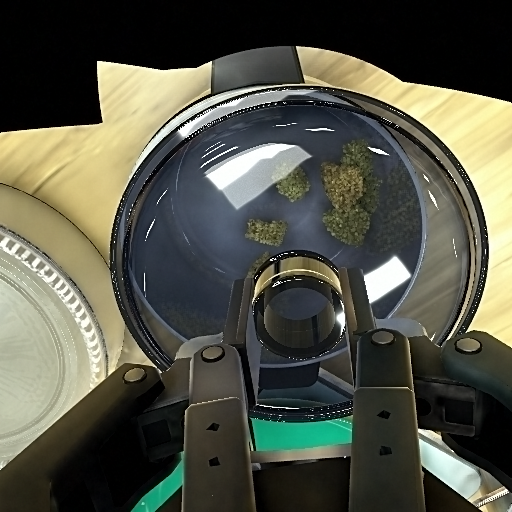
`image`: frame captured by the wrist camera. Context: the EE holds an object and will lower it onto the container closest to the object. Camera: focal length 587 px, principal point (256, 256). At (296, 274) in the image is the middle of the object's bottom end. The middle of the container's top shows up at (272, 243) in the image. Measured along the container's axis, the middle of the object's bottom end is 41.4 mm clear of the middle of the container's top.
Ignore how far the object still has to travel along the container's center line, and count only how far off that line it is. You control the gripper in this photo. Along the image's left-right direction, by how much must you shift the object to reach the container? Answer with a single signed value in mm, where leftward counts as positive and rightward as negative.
+8.6 mm
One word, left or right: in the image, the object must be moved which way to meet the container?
left
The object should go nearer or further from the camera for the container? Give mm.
Further, 7.9 mm.
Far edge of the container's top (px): (277, 369)
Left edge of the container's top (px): (119, 249)
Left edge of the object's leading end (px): (113, 279)
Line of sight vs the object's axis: 28°
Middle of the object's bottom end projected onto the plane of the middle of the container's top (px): (292, 225)
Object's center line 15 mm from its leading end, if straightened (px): (298, 297)
